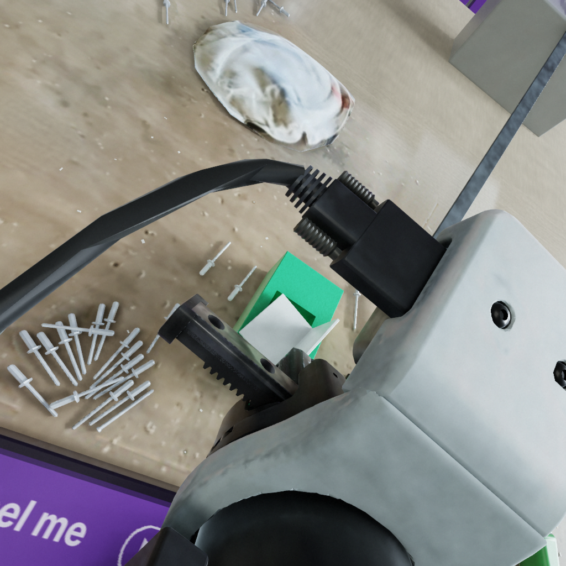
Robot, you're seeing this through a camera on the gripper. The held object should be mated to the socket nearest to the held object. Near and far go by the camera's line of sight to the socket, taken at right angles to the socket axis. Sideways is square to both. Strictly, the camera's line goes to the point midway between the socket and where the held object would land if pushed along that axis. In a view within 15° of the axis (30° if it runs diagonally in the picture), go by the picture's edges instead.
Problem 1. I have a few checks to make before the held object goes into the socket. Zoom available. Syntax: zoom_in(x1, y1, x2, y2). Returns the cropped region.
zoom_in(180, 250, 330, 400)
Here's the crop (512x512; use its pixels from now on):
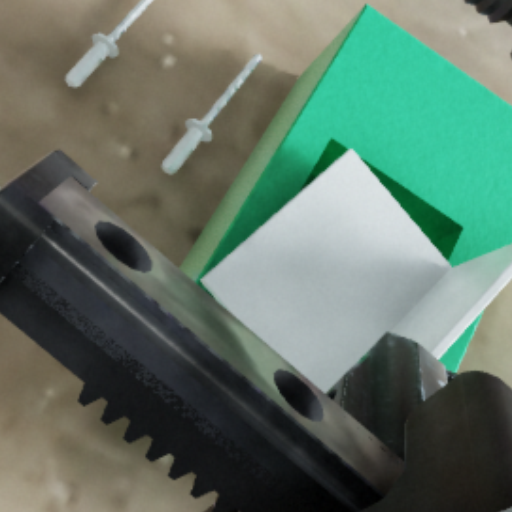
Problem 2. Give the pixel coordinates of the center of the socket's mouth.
(354, 266)
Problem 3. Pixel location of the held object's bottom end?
(333, 278)
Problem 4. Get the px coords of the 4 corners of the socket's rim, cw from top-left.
(331, 137), (464, 227), (379, 404), (230, 309)
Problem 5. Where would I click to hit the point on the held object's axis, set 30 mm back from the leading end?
(401, 245)
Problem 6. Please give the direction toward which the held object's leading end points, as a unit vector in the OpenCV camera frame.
[-0.40, 0.32, 0.86]
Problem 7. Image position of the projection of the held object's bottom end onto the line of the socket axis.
(362, 261)
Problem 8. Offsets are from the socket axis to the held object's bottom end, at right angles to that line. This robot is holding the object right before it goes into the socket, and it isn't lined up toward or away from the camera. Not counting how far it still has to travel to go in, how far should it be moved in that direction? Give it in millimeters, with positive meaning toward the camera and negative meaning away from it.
-7.2 mm
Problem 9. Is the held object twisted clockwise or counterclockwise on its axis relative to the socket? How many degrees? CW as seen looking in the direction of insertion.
clockwise, 17 degrees
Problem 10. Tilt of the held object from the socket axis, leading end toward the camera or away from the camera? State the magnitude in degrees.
toward, 1 degree
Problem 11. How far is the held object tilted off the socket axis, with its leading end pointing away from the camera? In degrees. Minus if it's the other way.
-1
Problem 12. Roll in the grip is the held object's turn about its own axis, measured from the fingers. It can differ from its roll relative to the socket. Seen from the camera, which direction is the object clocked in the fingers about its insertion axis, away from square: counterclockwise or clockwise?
clockwise
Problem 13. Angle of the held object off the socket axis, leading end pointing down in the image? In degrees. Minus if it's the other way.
-1
